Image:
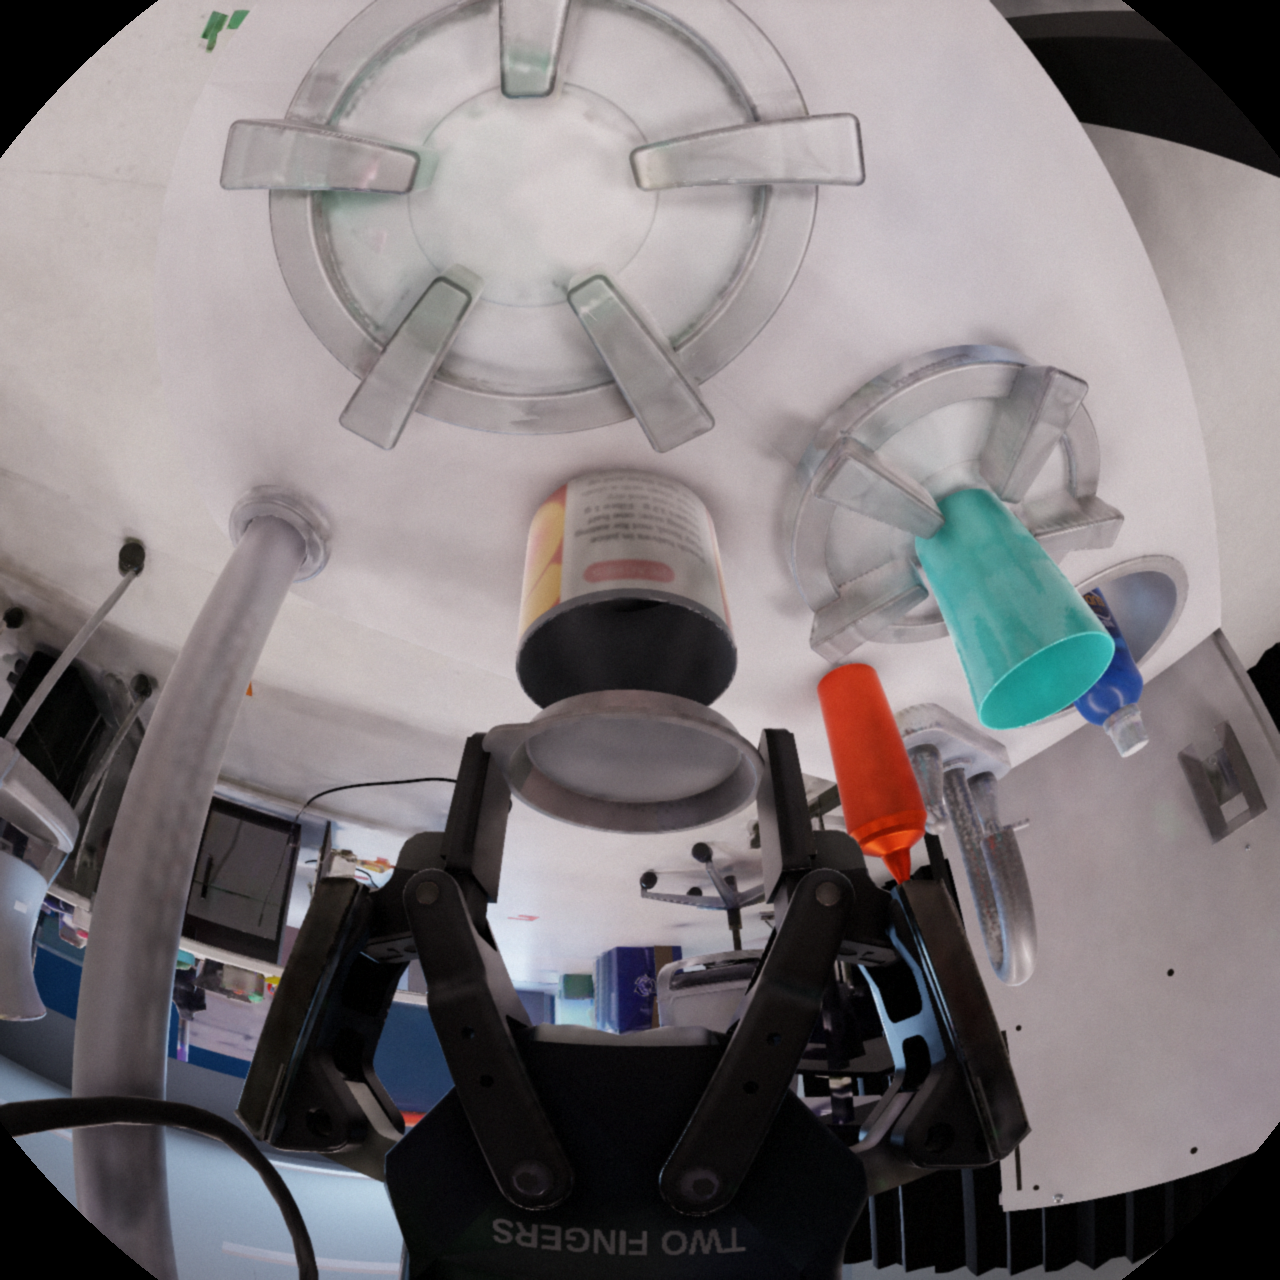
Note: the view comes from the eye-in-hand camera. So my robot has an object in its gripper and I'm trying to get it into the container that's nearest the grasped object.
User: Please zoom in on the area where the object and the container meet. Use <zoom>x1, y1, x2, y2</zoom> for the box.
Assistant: <zoom>500, 520, 890, 910</zoom>
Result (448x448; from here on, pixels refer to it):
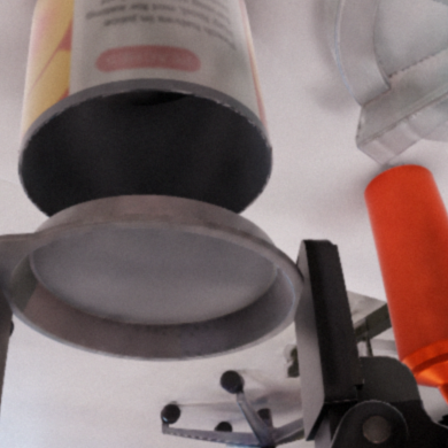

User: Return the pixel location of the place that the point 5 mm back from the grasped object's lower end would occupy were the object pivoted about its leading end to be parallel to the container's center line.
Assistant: [153, 289]

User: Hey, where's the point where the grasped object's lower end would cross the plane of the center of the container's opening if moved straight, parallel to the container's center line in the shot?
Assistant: [148, 177]

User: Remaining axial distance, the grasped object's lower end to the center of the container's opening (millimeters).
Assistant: 25 mm

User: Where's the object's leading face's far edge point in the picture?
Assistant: [154, 322]

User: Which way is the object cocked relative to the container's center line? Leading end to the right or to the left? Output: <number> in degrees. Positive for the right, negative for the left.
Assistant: 5

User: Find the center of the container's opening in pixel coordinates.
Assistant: [146, 177]

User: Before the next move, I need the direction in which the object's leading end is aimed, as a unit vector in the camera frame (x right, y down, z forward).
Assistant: [0.04, -0.75, 0.66]

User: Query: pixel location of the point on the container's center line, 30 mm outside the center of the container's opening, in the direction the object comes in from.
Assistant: [151, 288]

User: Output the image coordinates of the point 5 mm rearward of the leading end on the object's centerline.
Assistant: [151, 288]

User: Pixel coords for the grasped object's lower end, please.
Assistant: [152, 268]

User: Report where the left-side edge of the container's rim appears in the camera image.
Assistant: [22, 182]

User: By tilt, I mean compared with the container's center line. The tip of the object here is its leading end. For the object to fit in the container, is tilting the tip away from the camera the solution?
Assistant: No

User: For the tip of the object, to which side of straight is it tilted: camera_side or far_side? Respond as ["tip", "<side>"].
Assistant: ["tip", "far_side"]
